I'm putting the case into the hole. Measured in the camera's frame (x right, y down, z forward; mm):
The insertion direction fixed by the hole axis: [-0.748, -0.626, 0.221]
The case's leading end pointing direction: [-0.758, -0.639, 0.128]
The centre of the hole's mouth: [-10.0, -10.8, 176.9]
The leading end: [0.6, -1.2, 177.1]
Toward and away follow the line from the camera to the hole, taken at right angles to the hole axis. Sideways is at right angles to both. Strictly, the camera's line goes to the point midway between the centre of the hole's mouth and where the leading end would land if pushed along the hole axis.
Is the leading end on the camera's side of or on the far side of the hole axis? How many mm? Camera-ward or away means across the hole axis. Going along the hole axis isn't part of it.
3.4 mm to the far side
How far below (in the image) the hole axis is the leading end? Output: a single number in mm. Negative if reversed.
0.6
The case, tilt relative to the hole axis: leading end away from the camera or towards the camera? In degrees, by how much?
5° towards
